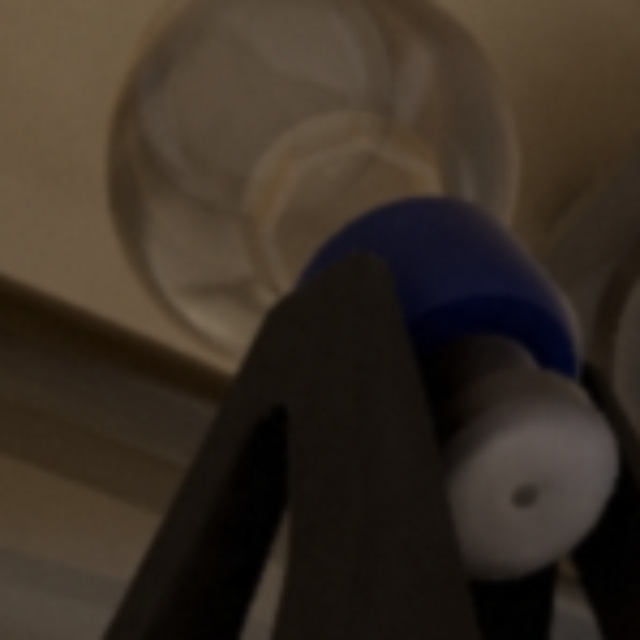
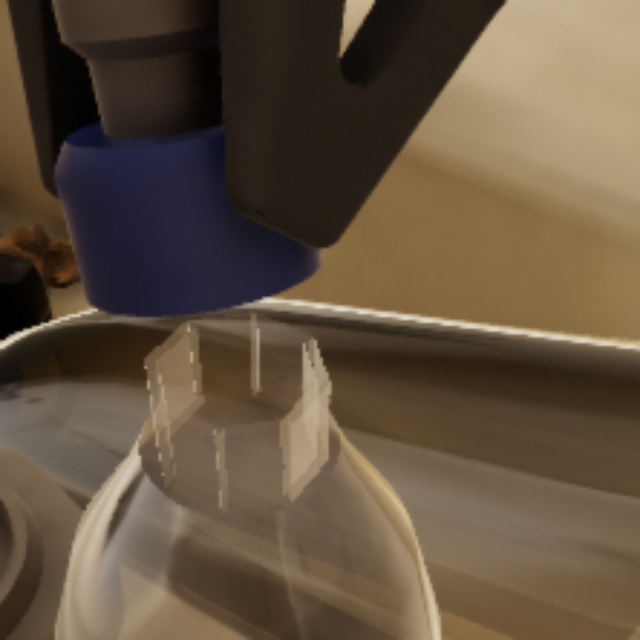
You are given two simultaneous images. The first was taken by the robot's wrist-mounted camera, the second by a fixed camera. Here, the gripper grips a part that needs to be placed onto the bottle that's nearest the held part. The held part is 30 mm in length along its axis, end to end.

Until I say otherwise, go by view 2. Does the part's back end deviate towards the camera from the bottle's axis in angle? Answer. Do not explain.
no
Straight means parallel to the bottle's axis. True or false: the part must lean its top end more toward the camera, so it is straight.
True
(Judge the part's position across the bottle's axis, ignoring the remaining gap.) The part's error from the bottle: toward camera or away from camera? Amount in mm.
Away from camera, 7 mm.
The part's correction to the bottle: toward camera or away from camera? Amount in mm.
Toward camera, 7 mm.
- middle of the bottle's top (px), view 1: (360,235)
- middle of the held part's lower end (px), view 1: (411,313)
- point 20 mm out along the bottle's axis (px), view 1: (385,273)
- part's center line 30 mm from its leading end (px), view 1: (525,495)
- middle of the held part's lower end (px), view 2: (204,273)
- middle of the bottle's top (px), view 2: (236,370)
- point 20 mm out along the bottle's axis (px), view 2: (228,216)
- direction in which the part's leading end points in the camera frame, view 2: [0.11, 0.85, 0.51]
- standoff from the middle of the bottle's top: 0.008 m
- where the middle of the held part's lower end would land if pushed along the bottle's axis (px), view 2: (208,329)
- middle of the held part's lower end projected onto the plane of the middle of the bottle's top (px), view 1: (400,296)
